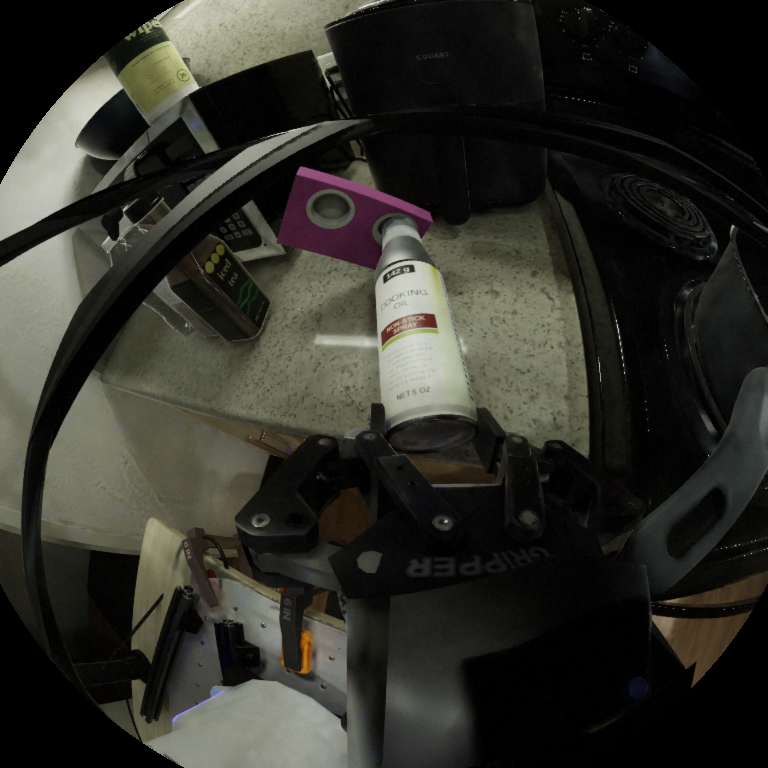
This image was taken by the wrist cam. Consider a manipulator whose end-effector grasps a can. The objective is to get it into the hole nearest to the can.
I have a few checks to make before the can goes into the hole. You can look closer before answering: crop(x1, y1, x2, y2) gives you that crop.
crop(330, 190, 480, 340)
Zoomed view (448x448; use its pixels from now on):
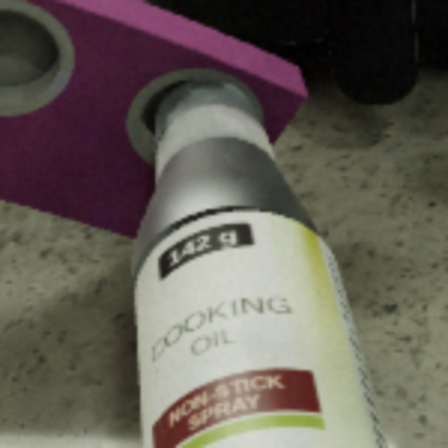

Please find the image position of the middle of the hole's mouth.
(195, 124)

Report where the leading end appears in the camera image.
(205, 120)

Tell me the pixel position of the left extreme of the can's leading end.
(155, 127)

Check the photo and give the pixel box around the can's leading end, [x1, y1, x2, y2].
[154, 77, 256, 161]

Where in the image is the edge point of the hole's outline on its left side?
(140, 131)

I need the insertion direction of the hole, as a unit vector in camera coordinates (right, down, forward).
[-0.04, -0.89, 0.45]

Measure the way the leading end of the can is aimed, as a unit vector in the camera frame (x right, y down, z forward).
[-0.05, -0.86, 0.51]

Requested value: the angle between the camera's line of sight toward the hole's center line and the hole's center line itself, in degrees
34

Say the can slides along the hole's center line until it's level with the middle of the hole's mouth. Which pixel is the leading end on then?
(205, 118)

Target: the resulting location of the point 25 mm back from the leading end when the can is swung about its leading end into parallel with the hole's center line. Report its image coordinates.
(211, 163)

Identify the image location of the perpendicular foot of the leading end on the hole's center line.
(195, 126)

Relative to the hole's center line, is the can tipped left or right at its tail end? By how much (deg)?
1° right

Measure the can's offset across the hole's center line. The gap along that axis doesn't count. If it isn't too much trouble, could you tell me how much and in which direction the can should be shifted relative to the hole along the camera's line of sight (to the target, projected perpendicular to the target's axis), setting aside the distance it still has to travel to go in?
1.9 mm away from the camera

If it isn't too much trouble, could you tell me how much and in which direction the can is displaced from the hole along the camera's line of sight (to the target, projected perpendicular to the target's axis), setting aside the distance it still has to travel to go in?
1.9 mm toward the camera

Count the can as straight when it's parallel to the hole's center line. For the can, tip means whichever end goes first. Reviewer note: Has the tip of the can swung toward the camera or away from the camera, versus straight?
The tip has swung 4° away from the camera.

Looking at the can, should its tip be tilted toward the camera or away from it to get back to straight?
toward
